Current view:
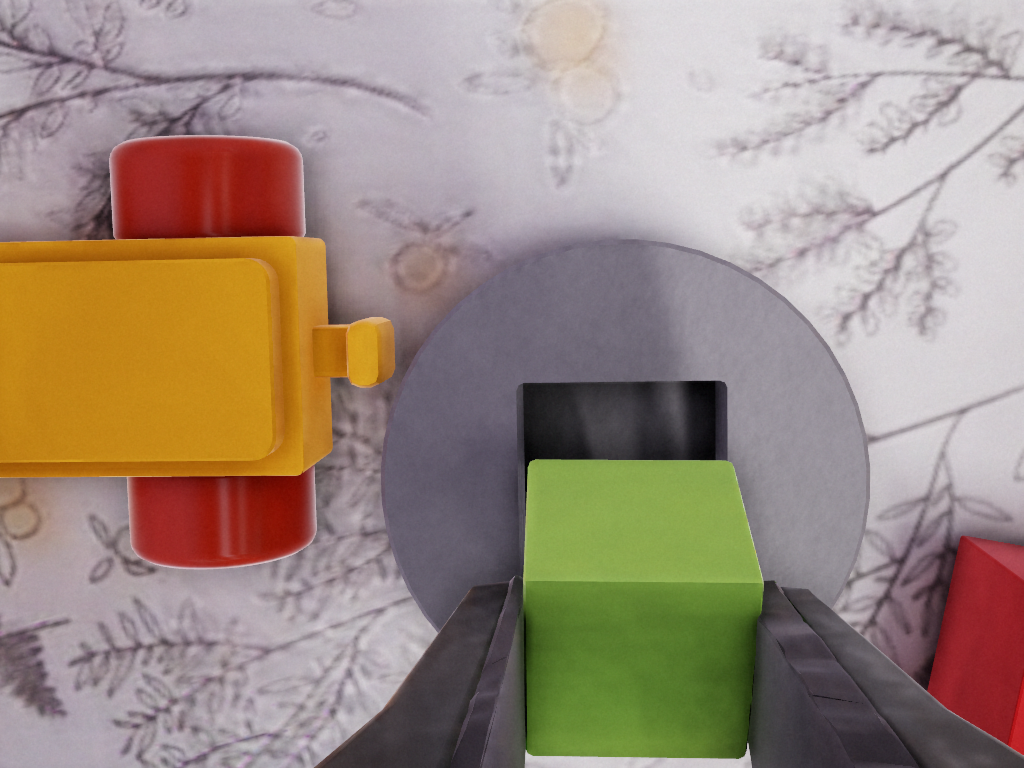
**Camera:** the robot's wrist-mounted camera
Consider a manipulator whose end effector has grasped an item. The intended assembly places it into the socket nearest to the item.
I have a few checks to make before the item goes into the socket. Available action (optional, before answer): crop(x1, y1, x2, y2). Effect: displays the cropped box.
crop(340, 258, 850, 768)
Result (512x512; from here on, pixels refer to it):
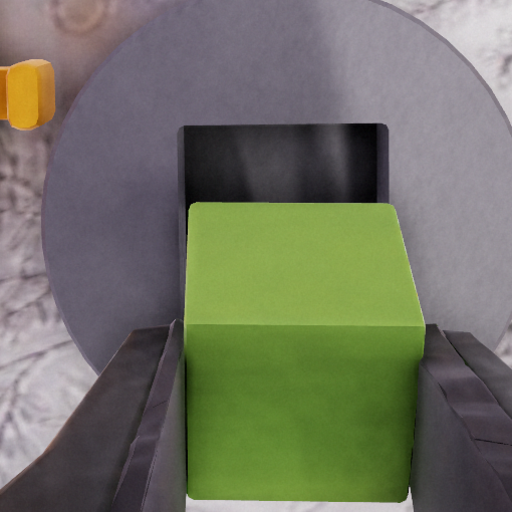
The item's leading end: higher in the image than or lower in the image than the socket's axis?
Lower
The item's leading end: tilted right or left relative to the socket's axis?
Left
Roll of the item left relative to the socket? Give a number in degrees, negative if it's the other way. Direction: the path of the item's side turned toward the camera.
-1
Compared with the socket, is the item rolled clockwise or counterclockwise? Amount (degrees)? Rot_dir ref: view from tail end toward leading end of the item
1° clockwise
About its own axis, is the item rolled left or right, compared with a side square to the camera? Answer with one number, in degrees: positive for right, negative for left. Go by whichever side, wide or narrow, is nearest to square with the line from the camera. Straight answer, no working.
+6
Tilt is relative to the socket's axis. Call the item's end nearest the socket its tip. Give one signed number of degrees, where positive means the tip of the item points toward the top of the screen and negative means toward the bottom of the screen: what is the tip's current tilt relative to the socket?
21
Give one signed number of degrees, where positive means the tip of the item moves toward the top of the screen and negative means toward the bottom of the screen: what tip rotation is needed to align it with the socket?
-21
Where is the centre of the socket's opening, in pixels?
(283, 228)
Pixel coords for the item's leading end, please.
(288, 284)
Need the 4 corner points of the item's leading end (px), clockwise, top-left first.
(188, 198), (395, 200), (381, 364), (190, 362)
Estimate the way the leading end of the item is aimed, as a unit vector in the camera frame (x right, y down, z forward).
[0.03, -0.46, 0.89]
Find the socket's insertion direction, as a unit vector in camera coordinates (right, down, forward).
[0.07, -0.11, 0.99]
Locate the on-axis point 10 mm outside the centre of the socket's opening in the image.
(285, 244)
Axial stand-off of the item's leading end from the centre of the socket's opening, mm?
Can't tell exactly from nearly end-on: about 1 to 17 mm. A look from the side would help.
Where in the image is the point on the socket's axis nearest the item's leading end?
(284, 237)
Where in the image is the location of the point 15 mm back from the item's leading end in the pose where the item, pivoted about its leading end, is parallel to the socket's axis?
(292, 316)
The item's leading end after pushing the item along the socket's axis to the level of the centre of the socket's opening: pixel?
(287, 274)
